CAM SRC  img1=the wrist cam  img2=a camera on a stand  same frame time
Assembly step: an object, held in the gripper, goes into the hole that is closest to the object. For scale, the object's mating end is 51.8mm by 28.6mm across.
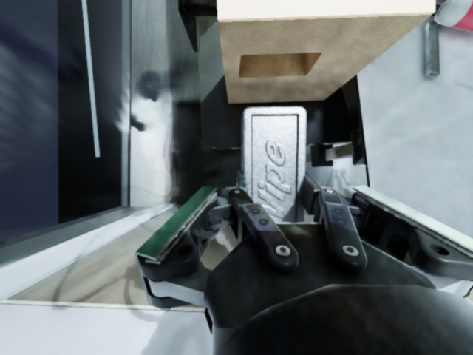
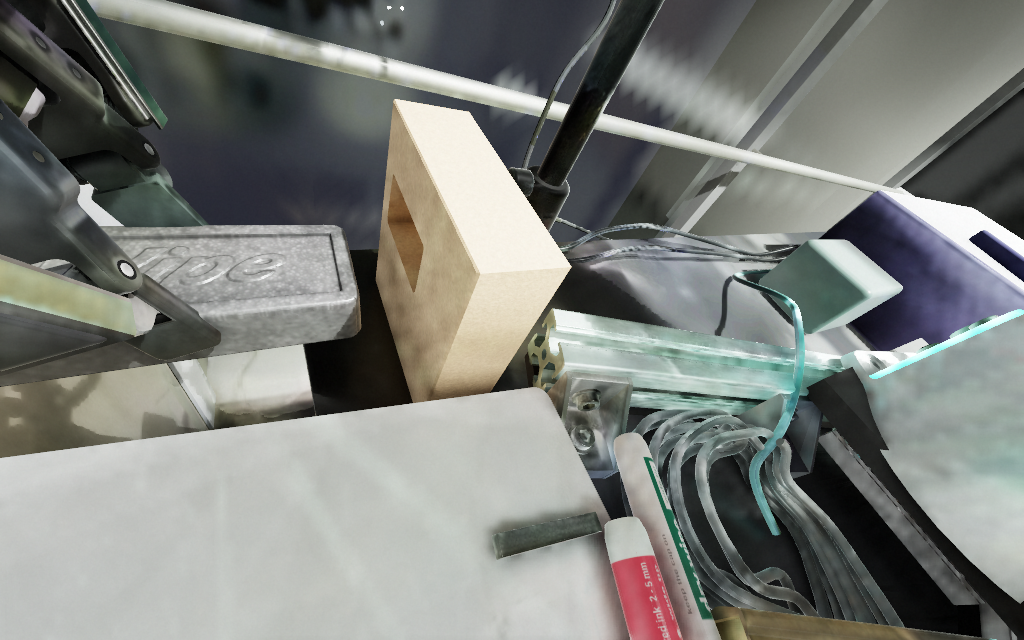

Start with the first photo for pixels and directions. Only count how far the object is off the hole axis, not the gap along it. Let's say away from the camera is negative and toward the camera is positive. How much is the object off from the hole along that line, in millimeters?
-28 mm

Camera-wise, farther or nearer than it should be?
Farther

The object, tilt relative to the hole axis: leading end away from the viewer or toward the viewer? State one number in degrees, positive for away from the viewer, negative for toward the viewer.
-1

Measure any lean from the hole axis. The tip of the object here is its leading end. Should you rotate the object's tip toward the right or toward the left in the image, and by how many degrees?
Toward the left, 2°

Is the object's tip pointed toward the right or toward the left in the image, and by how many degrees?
Toward the right, 2°
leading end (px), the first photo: (271, 109)
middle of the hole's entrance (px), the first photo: (276, 66)
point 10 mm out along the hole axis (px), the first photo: (276, 81)
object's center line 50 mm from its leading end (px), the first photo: (271, 168)
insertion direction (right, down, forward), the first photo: [-0.03, -1.00, -0.04]
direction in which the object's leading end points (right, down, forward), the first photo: [-0.01, -1.00, -0.07]
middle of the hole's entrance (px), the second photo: (403, 232)
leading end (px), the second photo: (354, 279)
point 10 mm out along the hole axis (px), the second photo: (381, 232)
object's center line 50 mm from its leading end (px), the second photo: (229, 288)
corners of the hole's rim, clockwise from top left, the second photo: (392, 171), (424, 248), (414, 295), (387, 220)
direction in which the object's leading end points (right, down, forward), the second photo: [0.87, -0.13, 0.47]
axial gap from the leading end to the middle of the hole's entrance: 2.1 cm
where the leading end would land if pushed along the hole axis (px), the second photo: (397, 276)
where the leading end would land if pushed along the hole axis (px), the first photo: (270, 84)

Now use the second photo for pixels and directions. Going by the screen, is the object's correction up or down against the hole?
The correction is up on the screen.

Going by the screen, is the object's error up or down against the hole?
The error is down on the screen.
